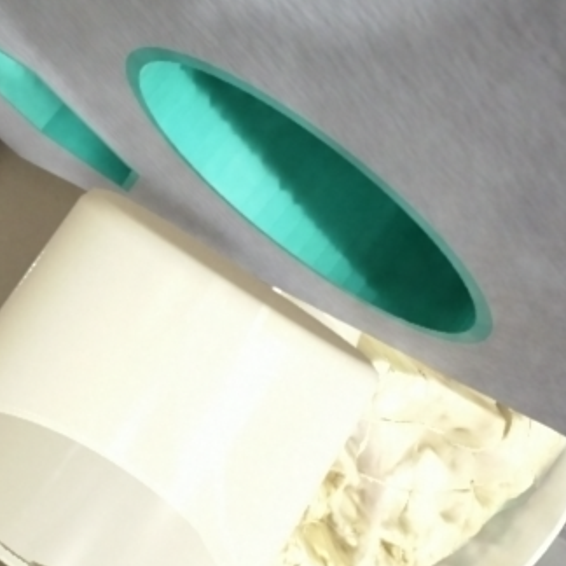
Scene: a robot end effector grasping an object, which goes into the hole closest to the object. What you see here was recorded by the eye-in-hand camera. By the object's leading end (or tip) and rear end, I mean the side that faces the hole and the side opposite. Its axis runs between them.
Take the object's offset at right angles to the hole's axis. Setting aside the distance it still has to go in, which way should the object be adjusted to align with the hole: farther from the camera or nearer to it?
Nearer

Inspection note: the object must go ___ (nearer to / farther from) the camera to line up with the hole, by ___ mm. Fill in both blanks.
Nearer to, 12 mm

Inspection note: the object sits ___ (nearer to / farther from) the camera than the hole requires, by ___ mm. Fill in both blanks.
Farther from, 12 mm

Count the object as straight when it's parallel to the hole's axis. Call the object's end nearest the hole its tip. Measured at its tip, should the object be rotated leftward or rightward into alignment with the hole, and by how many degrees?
Rightward, 5°

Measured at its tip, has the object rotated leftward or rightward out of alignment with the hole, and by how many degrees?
Leftward, 5°

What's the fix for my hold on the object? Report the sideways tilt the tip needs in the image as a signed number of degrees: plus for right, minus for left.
5°

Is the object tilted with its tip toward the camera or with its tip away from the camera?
It's tilted 11° with its tip toward the camera.
